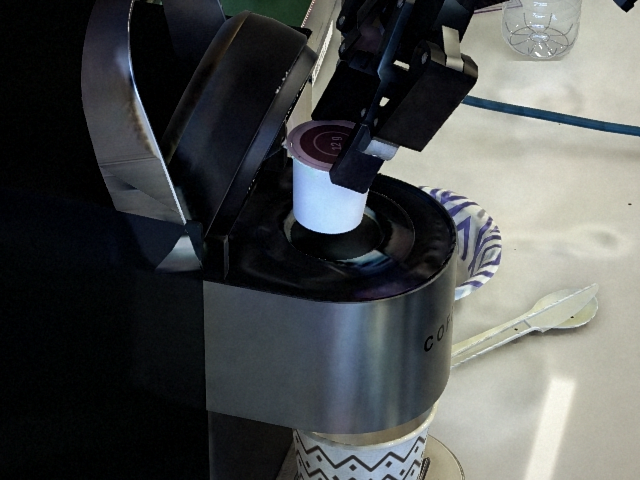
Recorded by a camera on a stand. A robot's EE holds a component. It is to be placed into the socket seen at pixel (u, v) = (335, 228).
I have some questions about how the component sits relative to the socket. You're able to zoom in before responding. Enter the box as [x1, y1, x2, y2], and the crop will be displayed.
[190, 90, 400, 300]
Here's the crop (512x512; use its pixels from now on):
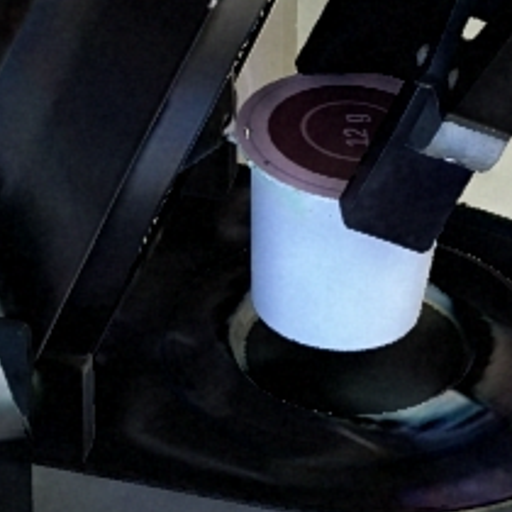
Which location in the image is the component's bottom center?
(335, 303)
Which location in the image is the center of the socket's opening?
(354, 337)
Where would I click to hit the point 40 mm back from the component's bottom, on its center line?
(352, 150)
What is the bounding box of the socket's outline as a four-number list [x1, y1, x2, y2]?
[230, 264, 478, 412]
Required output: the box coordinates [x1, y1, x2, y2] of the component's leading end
[251, 254, 419, 353]
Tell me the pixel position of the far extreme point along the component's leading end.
(336, 255)
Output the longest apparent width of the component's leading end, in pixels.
169 px
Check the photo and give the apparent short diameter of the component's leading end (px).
97 px
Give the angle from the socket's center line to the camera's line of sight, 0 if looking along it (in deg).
54°
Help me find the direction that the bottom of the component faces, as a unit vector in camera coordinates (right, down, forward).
[-0.09, 0.81, 0.58]
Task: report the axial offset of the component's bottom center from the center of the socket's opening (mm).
10 mm
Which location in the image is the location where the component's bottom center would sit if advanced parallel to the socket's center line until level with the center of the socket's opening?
(334, 341)
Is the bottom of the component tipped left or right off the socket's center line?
left
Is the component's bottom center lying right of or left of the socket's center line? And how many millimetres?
left, 4 mm
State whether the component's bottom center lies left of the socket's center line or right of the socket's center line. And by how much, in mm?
left, 4 mm
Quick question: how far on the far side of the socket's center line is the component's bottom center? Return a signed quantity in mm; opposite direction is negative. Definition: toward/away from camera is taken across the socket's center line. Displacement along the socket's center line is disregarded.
-2
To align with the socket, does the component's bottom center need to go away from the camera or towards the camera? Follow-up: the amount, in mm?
away, 2 mm
